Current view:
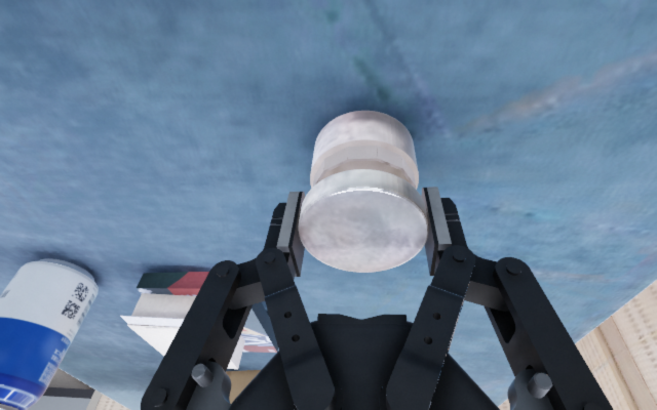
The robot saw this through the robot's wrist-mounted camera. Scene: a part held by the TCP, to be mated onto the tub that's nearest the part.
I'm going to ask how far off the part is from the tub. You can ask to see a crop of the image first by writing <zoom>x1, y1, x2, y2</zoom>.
<zoom>270, 110, 450, 290</zoom>
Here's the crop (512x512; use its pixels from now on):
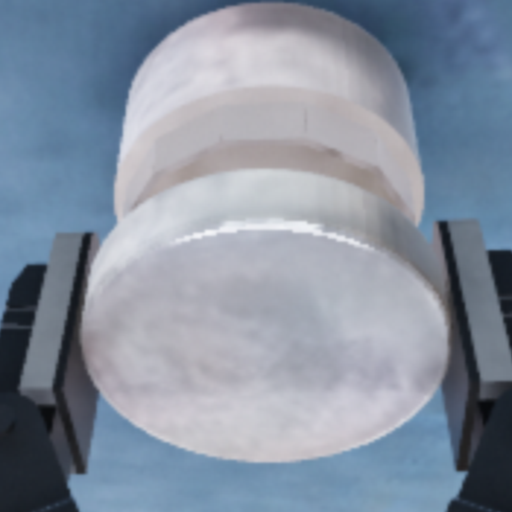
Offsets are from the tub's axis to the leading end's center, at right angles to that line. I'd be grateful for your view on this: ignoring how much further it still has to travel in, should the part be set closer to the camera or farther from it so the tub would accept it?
farther
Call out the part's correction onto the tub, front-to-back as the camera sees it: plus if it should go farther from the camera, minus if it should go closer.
+2.4 mm
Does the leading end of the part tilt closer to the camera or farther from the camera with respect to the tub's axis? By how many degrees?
Farther, 3 degrees
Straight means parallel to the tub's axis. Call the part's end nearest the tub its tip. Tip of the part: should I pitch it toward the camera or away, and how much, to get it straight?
Toward, 3°
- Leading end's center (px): (263, 301)
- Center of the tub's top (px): (267, 247)
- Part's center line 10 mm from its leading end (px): (263, 346)
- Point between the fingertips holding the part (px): (264, 271)
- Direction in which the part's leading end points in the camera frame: [0.07, -0.70, 0.71]
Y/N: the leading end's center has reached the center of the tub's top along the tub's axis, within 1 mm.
No
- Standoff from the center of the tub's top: 14.6 mm
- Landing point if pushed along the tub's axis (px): (263, 238)
